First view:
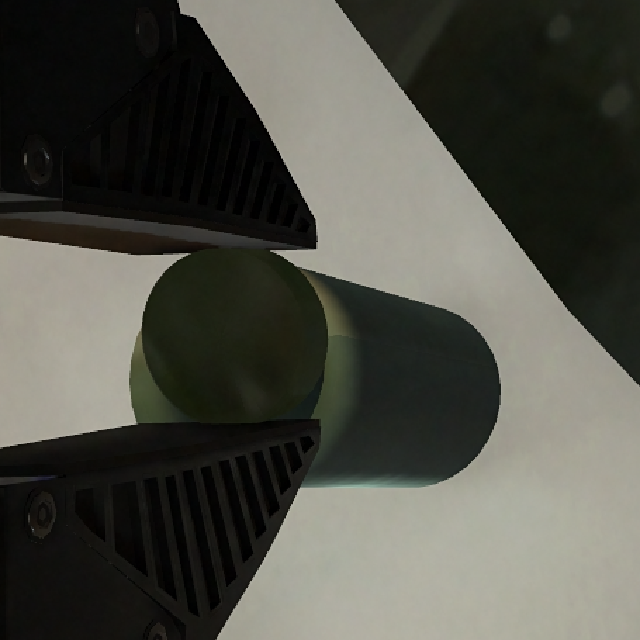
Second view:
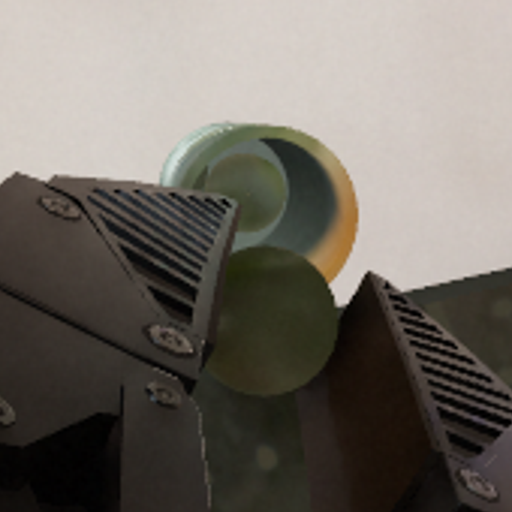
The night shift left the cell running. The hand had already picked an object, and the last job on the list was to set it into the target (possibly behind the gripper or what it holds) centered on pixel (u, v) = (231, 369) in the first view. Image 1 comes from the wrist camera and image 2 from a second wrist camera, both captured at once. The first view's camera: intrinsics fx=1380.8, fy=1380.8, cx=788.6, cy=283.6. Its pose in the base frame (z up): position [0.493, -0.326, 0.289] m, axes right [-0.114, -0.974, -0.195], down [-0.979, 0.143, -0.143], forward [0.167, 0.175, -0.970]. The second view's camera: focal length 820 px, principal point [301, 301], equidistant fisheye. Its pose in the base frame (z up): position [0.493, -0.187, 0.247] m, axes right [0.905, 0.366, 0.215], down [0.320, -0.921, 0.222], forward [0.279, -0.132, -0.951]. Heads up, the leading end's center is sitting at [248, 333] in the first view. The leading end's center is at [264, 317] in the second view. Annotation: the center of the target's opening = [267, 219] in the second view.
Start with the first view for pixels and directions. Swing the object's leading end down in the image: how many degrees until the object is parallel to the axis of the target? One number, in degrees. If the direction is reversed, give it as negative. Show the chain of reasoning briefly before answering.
Leading end at [248, 333]
10 mm back along its center line: [207, 342]
If it were straight, that would be at [207, 325]
The difference has a component of 16.4 px down in the image
At about 7.2 px/mm, that's 16.4 / 7.2 = 2.3 mm
Its tail end leans asin(2.3 / 10) = 13° that way, so its leading end points up in the image
So: +13
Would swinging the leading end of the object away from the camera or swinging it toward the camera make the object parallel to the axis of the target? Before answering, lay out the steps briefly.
Leading end at [248, 333]
10 mm back along its center line: [207, 342]
If it were straight, that would be at [207, 325]
The difference has a component of 2.6 px toward the camera
At about 6.35 px/mm, that's 2.6 / 6.35 = 0.4 mm
Its tail end leans asin(0.4 / 10) = 2° that way, so its leading end points away from the camera
So: toward
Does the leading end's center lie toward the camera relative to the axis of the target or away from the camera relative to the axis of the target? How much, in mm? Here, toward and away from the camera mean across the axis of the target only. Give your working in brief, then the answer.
The first view: leading end at [248, 333], target at [231, 369]
The second view: leading end at [264, 317], target at [267, 219]
Let g be the gap along the axis, d the offset away from the first view's camera, and s the offset downward in the first view
s ≈ -5.9 mm
In the first view it looks -1.3 mm out along the axis: 0.55 g + 0.83 d + 0.02 s = -1.3
In the second view it looks 14.6 mm across the axis (down is positive): -1.0 d - 0.02 s = 14.6
Solving: g = 19.7 mm, d = -14.5 mm
So: 14.5 mm toward
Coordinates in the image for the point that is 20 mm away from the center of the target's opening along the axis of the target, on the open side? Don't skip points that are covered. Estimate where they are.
[152, 358]
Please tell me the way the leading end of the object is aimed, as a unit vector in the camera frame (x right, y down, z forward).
[0.19, -0.09, 0.98]
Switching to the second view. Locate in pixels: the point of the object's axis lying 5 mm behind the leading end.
[263, 321]
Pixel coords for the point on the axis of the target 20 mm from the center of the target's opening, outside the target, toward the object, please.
[287, 233]
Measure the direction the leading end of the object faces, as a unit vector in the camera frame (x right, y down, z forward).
[-0.01, -0.12, 0.99]
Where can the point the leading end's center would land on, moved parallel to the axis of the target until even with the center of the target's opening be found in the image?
[247, 294]
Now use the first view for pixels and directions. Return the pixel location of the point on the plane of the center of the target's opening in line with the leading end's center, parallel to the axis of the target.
[318, 346]
